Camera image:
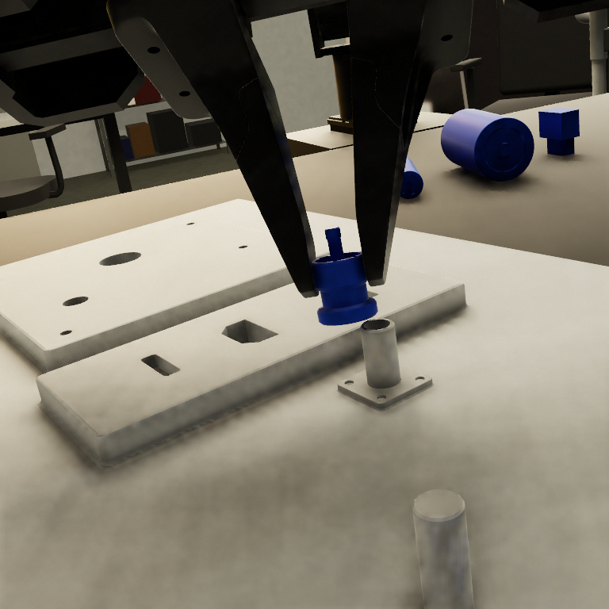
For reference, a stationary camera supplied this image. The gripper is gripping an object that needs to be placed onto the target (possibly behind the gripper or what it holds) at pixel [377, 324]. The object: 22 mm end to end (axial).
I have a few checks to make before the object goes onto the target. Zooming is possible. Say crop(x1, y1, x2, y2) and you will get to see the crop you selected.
crop(270, 180, 450, 360)
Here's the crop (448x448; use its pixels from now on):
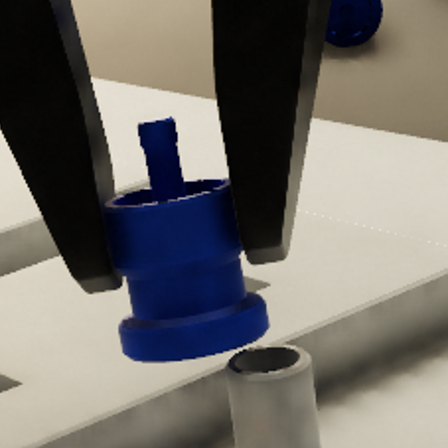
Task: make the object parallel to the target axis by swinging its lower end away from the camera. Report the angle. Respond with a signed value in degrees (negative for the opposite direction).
+9
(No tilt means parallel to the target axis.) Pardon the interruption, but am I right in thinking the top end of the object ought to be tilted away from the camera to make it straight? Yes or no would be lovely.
No
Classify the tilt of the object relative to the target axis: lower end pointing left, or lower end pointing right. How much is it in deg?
3° right
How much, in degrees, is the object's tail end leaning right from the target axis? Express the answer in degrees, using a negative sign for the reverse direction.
-3
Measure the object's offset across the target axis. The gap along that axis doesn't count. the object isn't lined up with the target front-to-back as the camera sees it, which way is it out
back, away from the camera
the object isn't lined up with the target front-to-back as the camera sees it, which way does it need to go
forward, toward the camera
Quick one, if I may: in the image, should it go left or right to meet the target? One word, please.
right
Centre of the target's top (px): (267, 359)
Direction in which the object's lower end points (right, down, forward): [0.19, 0.96, 0.19]
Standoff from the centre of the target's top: 2.1 mm
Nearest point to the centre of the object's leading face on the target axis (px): (265, 339)
